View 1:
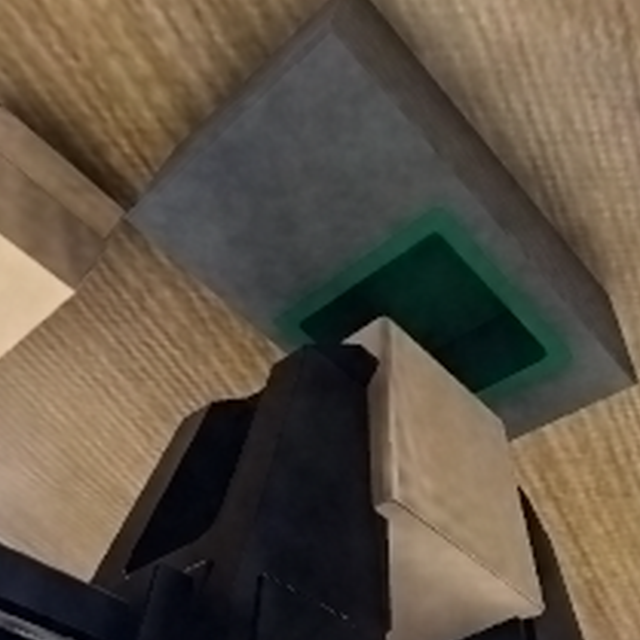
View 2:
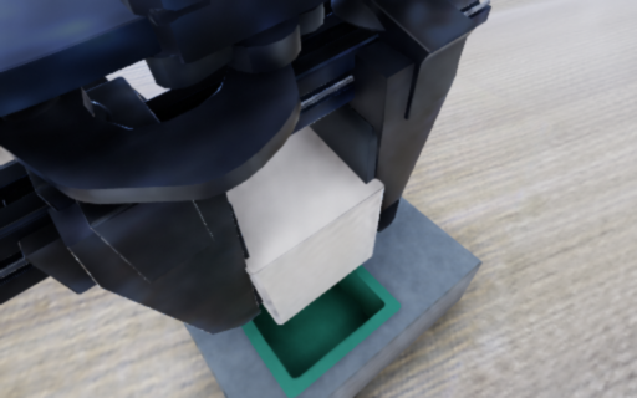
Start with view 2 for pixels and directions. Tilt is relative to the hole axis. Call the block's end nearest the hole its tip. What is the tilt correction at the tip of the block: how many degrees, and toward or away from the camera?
5° toward the camera
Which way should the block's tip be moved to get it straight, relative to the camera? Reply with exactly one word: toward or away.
toward
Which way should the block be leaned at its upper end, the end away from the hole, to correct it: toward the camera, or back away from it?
Back away from it
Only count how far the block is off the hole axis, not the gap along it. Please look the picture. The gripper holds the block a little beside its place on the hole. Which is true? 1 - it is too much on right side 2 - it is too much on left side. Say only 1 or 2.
2
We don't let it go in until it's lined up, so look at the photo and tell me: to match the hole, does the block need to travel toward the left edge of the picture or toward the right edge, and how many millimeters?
Toward the right edge, 2.1 mm
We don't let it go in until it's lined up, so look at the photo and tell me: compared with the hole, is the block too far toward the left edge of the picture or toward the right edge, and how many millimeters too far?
Toward the left edge, 2.1 mm
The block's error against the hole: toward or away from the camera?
Away
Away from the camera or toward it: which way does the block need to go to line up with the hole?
toward
